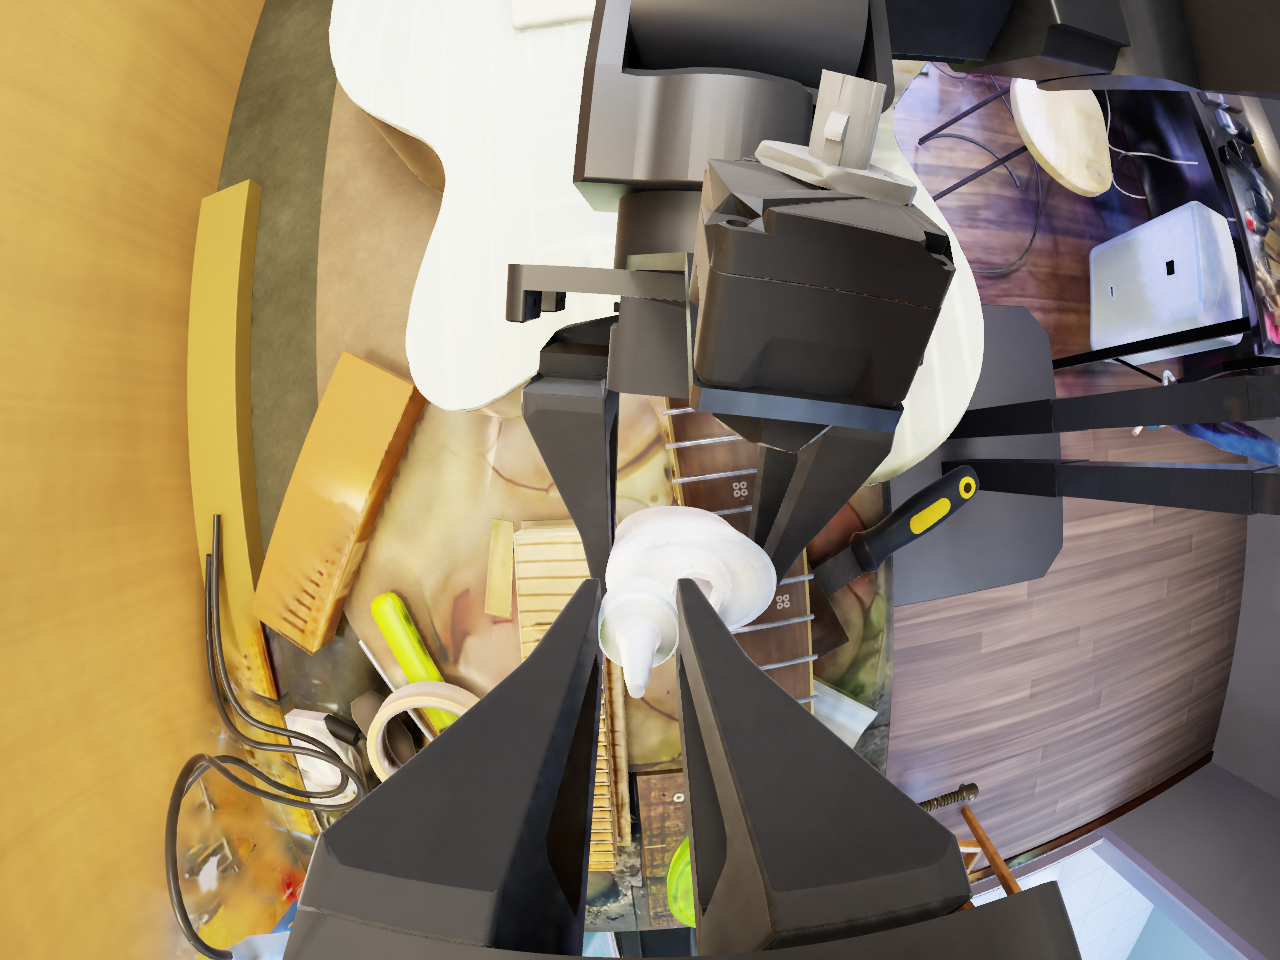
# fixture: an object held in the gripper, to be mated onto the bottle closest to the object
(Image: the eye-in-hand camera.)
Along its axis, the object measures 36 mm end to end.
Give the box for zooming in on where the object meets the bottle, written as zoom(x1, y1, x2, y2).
zoom(440, 490, 750, 800)
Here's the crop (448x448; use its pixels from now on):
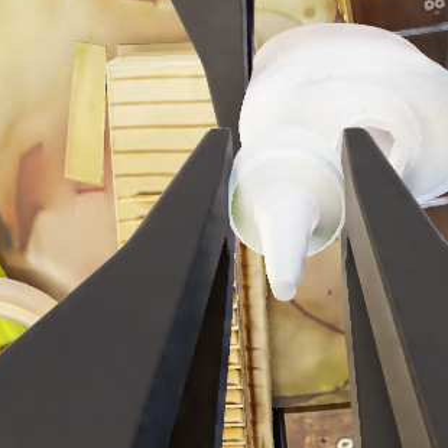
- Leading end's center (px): (287, 180)
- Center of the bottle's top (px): (371, 154)
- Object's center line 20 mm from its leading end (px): (286, 234)
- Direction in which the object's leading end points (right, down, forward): [0.01, -0.09, 1.00]
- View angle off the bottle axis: 15°

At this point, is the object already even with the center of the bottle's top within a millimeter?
No
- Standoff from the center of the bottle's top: 12.7 mm
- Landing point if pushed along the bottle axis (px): (287, 158)
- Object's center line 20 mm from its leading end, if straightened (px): (287, 225)
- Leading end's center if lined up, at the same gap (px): (380, 175)

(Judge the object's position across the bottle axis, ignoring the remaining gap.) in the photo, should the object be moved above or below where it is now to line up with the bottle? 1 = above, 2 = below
1

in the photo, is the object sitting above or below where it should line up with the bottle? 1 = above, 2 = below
2

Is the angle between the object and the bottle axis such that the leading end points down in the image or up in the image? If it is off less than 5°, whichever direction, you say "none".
none
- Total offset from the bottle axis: 13.3 mm
